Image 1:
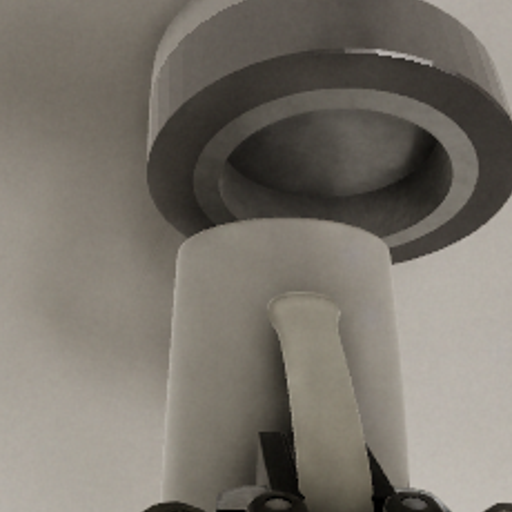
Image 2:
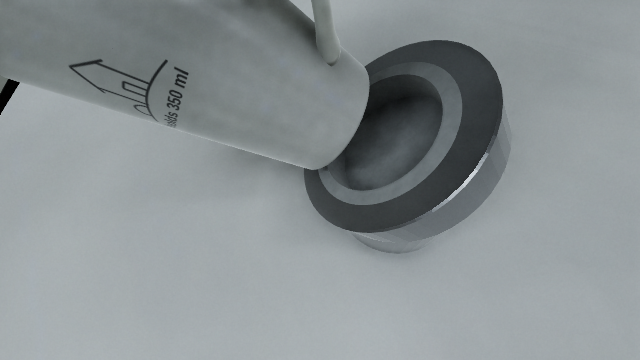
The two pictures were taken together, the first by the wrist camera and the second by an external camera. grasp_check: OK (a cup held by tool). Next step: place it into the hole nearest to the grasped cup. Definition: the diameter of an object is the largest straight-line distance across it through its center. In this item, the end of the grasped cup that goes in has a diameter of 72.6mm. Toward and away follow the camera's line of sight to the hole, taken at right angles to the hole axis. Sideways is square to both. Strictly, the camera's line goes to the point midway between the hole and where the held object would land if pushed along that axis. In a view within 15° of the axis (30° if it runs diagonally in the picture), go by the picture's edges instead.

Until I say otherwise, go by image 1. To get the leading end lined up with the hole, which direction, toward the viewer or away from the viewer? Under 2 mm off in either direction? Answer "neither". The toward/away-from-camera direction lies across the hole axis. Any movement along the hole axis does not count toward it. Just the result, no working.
toward
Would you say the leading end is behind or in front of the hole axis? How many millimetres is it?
behind, 20 mm
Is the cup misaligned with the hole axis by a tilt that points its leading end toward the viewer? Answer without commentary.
yes
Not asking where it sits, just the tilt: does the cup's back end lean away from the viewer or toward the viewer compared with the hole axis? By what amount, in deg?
away, 12 deg
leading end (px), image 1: (283, 254)
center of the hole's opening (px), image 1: (337, 186)
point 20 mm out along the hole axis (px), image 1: (343, 239)
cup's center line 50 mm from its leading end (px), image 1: (285, 403)
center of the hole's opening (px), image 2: (373, 130)
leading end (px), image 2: (329, 117)
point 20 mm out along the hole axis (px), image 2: (353, 111)
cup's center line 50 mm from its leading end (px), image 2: (254, 77)
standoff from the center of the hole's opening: 12 mm
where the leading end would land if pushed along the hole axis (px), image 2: (341, 127)
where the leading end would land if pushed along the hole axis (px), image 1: (281, 223)
